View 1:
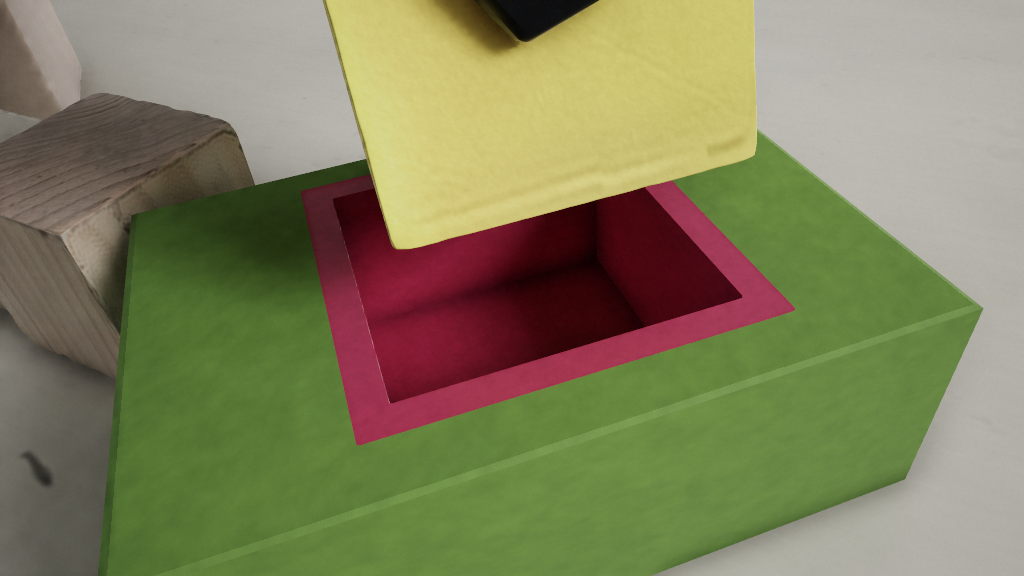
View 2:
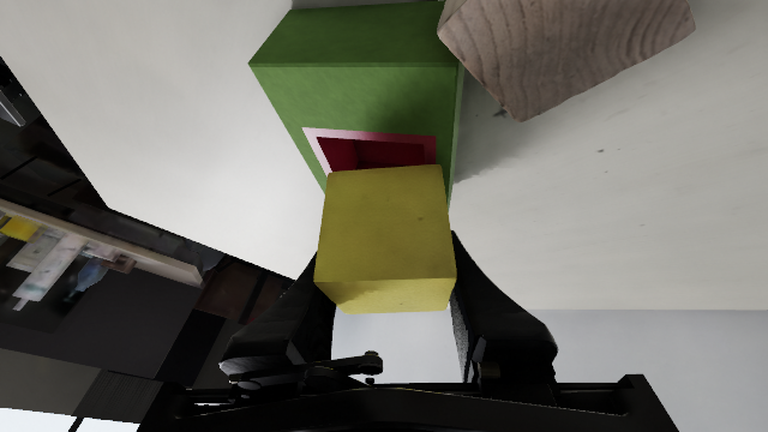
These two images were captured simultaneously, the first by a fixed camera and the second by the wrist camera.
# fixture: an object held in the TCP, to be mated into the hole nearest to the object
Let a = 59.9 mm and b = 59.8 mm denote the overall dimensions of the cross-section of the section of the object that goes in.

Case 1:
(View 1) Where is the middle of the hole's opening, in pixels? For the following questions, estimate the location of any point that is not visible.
(513, 242)

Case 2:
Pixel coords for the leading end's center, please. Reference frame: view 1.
(530, 156)

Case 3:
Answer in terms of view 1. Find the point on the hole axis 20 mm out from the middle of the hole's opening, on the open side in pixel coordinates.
(504, 149)

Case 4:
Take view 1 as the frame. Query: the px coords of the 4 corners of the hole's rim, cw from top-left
(331, 198), (596, 133), (743, 297), (389, 405)

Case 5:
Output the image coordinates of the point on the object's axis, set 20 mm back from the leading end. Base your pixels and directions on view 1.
(511, 48)

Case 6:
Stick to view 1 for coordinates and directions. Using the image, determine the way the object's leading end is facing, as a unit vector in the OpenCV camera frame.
[0.18, 0.87, 0.45]

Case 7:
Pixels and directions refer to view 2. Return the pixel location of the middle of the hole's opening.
(376, 176)

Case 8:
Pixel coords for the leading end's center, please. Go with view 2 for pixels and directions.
(388, 200)

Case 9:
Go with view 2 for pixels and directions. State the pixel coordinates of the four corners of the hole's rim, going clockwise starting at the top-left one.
(314, 136), (423, 144), (426, 208), (344, 197)

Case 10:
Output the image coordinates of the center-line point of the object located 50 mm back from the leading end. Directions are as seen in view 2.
(389, 279)

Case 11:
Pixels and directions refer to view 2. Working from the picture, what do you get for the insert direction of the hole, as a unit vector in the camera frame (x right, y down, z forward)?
[0.24, -0.85, 0.46]

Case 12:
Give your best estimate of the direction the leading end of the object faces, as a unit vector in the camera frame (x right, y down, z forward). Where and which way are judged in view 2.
[0.00, -0.85, 0.53]

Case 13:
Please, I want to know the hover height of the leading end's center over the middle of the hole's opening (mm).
11.6 mm

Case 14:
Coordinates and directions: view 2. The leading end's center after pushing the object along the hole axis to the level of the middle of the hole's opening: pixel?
(392, 185)

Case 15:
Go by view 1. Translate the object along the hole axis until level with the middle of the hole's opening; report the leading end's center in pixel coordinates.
(534, 206)

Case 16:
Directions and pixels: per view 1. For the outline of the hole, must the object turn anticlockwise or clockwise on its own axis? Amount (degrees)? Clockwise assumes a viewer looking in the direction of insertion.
Anticlockwise, 2°

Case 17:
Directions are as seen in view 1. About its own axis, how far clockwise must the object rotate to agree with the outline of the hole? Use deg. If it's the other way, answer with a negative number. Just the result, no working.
-2

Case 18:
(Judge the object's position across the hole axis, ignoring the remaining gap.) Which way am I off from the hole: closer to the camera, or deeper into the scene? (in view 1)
Deeper into the scene.

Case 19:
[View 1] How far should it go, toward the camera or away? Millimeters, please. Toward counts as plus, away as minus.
+11.1 mm

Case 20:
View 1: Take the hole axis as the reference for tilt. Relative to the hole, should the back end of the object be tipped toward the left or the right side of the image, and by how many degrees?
Toward the right side, 5 degrees

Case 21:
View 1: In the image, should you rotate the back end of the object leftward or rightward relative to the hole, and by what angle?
Rightward, 5°

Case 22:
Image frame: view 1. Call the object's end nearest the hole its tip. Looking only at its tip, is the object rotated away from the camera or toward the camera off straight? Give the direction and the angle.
Toward the camera, 14°

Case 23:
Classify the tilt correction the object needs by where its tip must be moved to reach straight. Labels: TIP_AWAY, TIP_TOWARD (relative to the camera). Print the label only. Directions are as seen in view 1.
TIP_AWAY
